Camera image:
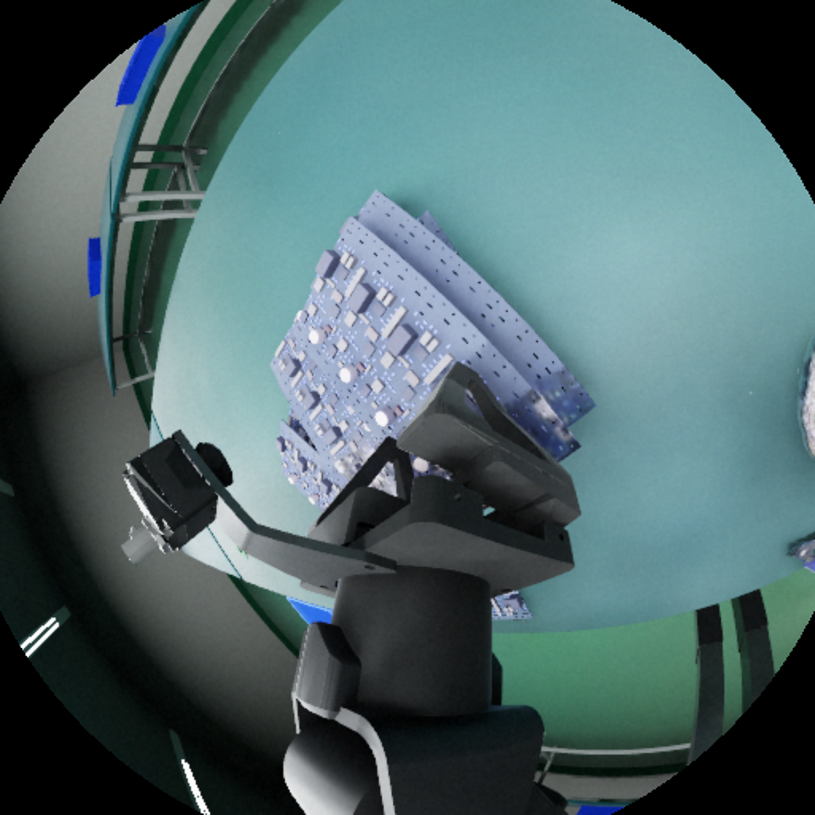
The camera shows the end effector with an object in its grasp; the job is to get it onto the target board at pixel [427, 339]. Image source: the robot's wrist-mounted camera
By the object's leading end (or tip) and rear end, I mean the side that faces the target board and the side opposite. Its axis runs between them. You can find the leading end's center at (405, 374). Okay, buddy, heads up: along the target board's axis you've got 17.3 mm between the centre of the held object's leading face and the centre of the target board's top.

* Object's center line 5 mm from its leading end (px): (400, 375)
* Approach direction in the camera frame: [0.52, -0.33, 0.79]
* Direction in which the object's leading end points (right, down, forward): [0.54, -0.30, 0.79]
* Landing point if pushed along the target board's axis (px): (419, 367)
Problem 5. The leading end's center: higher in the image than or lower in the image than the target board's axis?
Lower
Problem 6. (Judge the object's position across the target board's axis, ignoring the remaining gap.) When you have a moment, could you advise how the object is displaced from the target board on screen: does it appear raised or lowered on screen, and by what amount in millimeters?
Lowered, 14.6 mm
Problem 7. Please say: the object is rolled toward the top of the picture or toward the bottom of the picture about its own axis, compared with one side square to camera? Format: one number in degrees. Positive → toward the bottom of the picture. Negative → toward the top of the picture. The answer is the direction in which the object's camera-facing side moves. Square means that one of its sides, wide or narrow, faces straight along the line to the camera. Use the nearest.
-25
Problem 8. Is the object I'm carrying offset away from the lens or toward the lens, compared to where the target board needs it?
It's offset away from the lens.
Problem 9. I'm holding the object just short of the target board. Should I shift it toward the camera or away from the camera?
I should shift it toward the camera.
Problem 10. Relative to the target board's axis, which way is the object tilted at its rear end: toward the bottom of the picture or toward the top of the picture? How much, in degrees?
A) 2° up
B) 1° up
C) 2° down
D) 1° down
A
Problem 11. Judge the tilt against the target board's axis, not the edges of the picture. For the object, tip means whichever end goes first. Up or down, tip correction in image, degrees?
Up 2°
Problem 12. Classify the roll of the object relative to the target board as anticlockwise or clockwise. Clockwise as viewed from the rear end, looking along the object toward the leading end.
Anticlockwise
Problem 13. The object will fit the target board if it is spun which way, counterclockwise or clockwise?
clockwise
